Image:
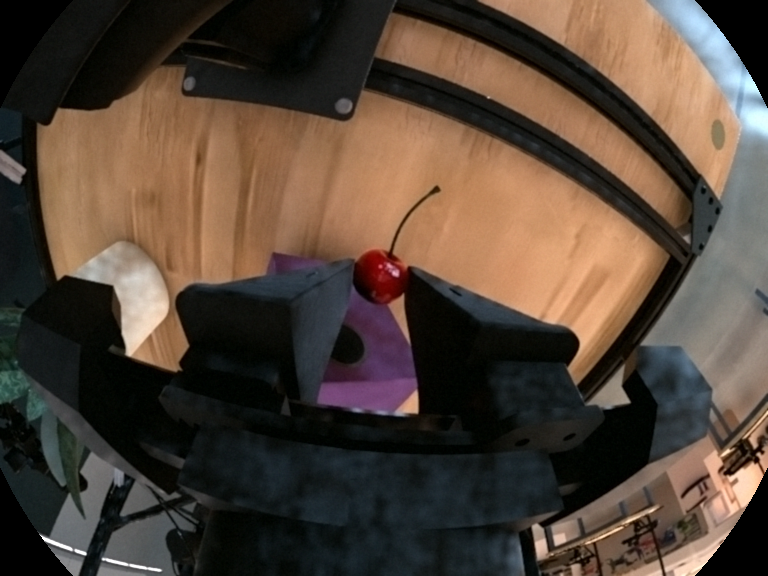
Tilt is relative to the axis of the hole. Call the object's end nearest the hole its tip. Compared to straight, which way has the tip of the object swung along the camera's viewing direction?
Toward the camera
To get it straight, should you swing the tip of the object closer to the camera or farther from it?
farther
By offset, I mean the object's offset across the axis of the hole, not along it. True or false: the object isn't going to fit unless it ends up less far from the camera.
False
